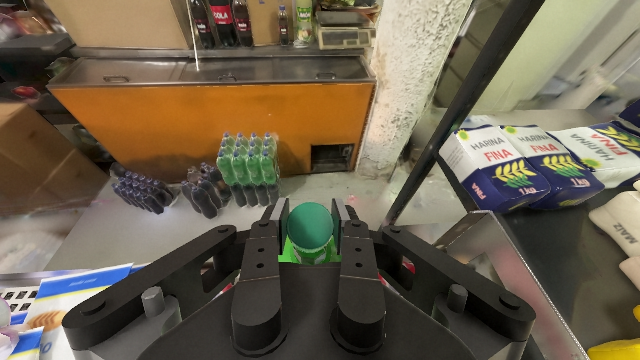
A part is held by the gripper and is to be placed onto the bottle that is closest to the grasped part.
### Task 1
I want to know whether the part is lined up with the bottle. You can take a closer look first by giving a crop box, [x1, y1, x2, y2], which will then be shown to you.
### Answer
[250, 190, 350, 290]
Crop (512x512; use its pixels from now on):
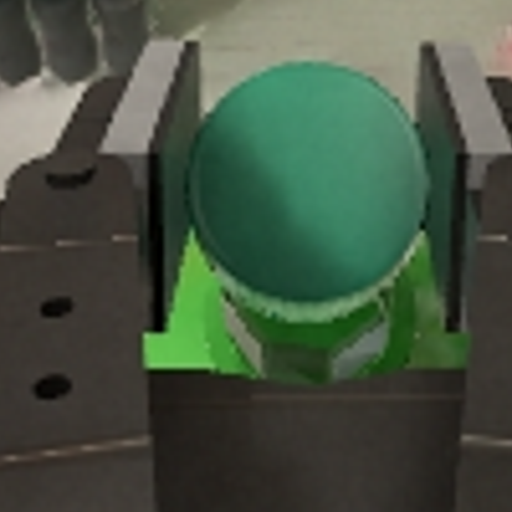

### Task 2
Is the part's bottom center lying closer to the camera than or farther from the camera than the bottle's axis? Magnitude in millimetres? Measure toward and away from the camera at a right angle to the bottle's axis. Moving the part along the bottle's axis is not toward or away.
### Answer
Farther, 3.7 mm

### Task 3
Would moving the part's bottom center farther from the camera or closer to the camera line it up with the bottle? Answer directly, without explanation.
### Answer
Closer

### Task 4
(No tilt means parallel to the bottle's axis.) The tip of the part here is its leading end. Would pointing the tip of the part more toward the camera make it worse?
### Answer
No

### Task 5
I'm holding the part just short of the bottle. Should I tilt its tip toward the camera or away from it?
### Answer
Toward the camera.
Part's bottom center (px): (308, 200)
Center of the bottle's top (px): (311, 271)
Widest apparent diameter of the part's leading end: 233 px
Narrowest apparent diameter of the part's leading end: 229 px
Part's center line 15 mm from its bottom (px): (308, 178)
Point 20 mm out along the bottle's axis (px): (312, 207)
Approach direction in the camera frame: [-0.04, 0.64, 0.77]
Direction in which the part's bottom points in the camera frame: [-0.04, 0.39, 0.92]
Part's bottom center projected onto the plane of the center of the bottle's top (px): (307, 246)
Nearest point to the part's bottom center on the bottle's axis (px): (312, 226)
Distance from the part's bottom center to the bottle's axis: 3.8 mm
